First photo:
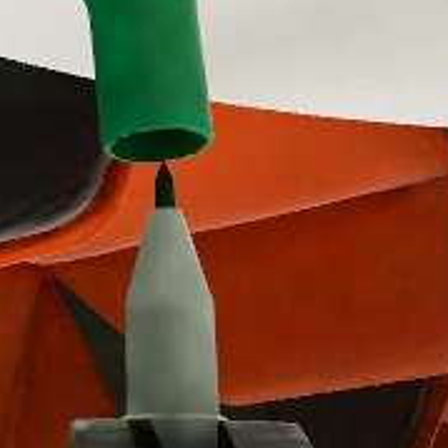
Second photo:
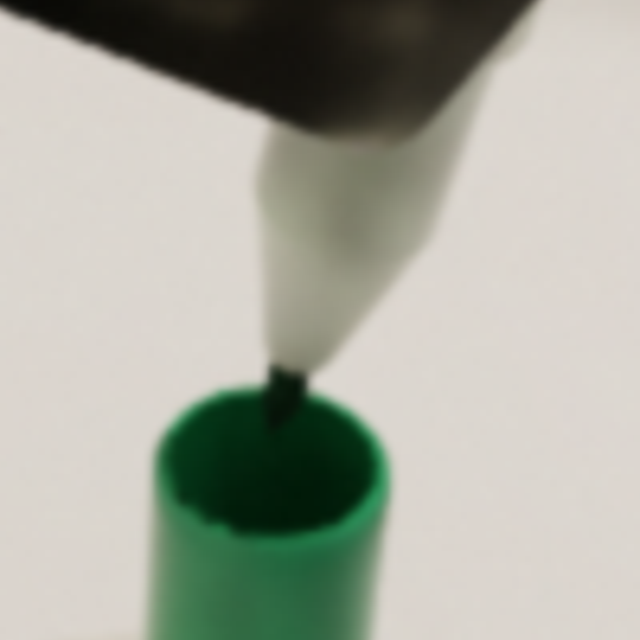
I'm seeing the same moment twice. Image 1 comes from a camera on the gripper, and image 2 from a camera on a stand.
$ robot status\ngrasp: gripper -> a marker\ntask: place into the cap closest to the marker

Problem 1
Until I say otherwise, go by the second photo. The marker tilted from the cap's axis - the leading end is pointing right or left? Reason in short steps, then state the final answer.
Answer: Leading end at (270, 434)
10 mm back along its center line: (324, 267)
If it were straight, that would be at (284, 264)
The difference has a component of 40.1 px right
At about 23.3 px/mm, that's 40.1 / 23.3 = 1.7 mm
Its rear end leans asin(1.7 / 10) = 10° that way, so its leading end points left
Answer: left
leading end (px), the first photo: (163, 158)
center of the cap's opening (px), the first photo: (158, 145)
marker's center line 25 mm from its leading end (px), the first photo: (173, 420)
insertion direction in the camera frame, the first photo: [-0.04, -0.92, 0.40]
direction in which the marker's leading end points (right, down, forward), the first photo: [0.01, -0.97, 0.24]
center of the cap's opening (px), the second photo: (272, 462)
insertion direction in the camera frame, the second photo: [-0.06, 0.78, 0.63]
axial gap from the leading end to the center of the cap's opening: 1.4 mm
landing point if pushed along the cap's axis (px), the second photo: (268, 458)
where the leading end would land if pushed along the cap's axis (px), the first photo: (161, 145)
